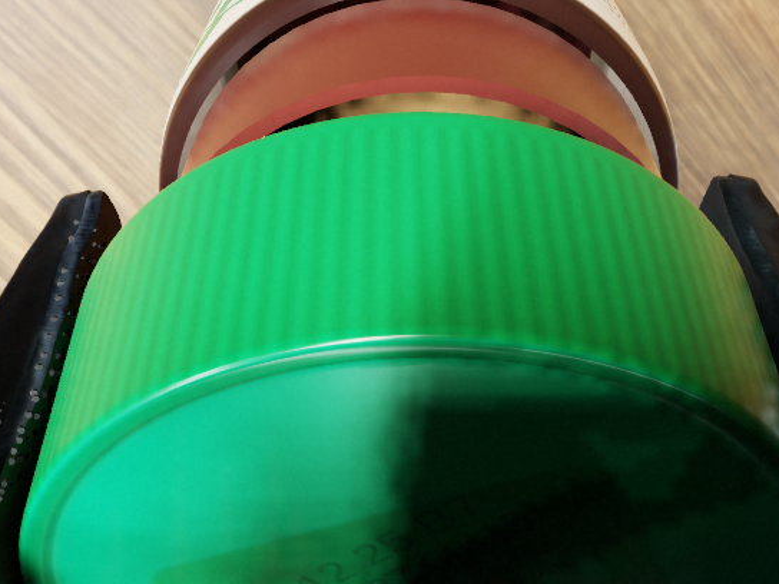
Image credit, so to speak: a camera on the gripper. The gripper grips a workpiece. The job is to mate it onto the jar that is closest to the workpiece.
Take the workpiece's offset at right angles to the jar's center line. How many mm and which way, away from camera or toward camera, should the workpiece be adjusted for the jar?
1 mm toward the camera.
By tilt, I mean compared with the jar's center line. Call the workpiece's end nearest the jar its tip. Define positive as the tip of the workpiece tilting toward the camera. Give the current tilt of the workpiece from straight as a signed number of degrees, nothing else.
10.5
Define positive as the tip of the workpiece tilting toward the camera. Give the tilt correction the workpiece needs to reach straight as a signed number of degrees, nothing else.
-10.5
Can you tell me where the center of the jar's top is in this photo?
(420, 325)
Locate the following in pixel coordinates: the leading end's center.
(414, 377)
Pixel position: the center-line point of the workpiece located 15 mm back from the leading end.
(417, 507)
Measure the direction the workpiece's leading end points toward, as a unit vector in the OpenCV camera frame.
[0.01, -0.64, 0.77]
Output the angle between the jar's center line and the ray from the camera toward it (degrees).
37.4 degrees
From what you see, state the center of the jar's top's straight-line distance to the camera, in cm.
11.5 cm
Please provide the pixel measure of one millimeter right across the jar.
9.2
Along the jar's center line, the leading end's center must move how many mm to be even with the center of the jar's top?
8 mm
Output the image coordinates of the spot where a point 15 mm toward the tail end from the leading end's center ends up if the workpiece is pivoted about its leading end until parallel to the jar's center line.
(416, 487)
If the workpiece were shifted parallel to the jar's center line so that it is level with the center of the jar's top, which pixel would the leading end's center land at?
(413, 331)
